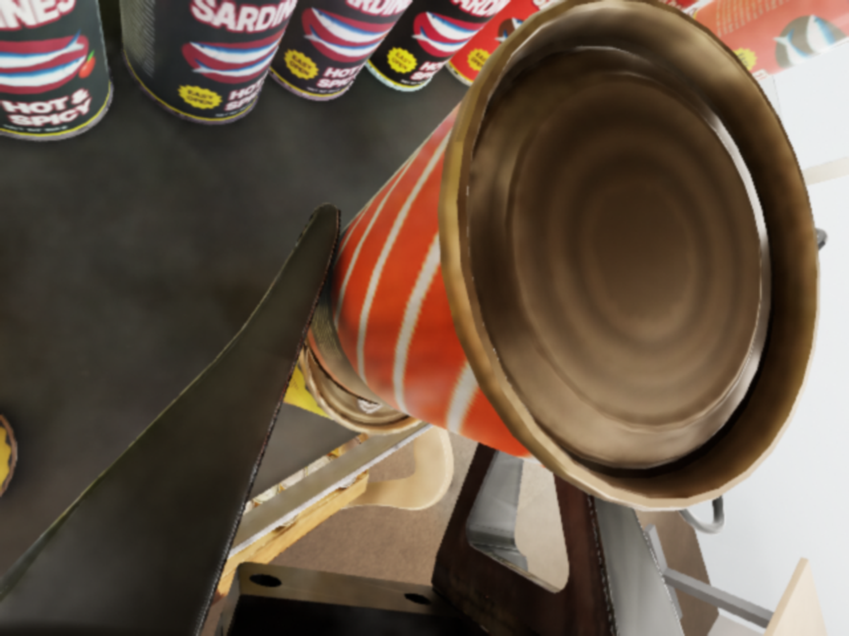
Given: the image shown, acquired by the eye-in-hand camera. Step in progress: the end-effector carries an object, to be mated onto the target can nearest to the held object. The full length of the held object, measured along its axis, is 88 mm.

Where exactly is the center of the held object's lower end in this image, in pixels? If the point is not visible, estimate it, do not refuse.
(394, 311)
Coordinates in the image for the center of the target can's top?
(389, 345)
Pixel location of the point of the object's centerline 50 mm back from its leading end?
(486, 290)
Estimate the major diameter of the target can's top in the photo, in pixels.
178 px
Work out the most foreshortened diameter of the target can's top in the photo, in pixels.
158 px
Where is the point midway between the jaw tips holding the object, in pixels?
(449, 271)
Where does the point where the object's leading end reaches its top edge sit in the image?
(386, 220)
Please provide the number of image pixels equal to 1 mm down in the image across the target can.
3.3
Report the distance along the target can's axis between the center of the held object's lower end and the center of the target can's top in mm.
7.2 mm
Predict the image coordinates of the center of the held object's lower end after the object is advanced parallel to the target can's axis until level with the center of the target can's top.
(382, 313)
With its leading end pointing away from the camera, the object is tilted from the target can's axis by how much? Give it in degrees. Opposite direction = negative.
9
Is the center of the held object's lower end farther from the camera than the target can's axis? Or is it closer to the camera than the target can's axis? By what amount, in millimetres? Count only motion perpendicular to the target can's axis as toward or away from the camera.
closer, 1.2 mm
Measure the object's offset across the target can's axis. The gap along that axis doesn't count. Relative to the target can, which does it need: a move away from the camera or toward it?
away
